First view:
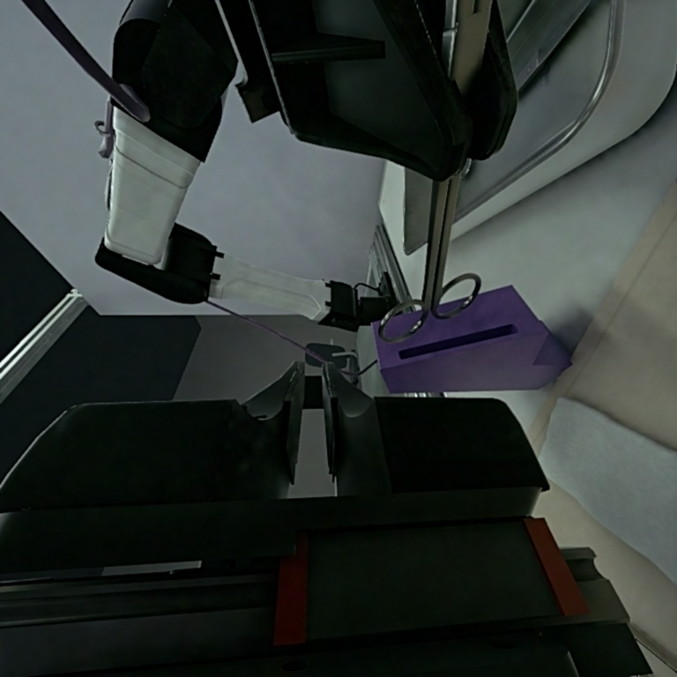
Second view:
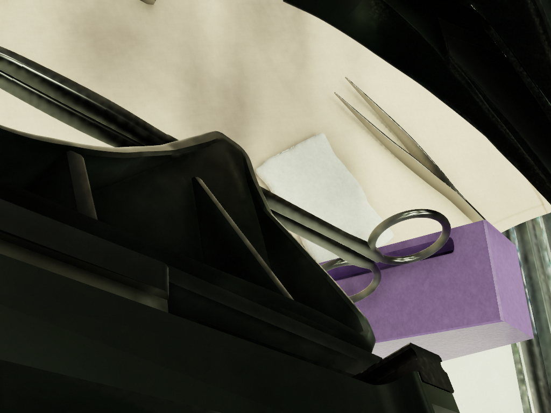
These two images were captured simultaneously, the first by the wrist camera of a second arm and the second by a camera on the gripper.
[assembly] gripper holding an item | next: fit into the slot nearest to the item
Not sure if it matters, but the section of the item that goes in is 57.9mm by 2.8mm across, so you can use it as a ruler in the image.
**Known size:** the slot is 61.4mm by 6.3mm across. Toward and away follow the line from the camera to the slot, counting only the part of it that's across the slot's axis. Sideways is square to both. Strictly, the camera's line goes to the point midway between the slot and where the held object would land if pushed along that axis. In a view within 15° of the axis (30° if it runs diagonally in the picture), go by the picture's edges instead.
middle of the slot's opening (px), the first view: (454, 342)
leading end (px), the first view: (427, 327)
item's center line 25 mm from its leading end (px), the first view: (431, 296)
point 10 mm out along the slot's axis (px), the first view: (455, 331)
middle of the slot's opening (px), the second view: (378, 262)
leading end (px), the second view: (399, 273)
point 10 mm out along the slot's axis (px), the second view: (366, 255)
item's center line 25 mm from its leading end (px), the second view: (357, 252)
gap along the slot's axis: 8 mm
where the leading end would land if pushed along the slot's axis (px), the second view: (408, 278)
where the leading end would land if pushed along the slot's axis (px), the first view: (428, 335)
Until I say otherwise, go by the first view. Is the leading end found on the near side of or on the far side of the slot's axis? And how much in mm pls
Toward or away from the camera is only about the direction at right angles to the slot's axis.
6 mm to the far side
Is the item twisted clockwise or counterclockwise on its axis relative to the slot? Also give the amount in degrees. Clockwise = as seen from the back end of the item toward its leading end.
18 degrees counterclockwise
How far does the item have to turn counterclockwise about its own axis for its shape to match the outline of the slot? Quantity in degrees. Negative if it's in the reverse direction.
-18
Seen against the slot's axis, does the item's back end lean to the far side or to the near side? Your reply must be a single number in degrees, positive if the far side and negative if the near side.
-3
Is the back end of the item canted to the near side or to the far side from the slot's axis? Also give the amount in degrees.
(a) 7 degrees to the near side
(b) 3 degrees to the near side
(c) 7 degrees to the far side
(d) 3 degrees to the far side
b
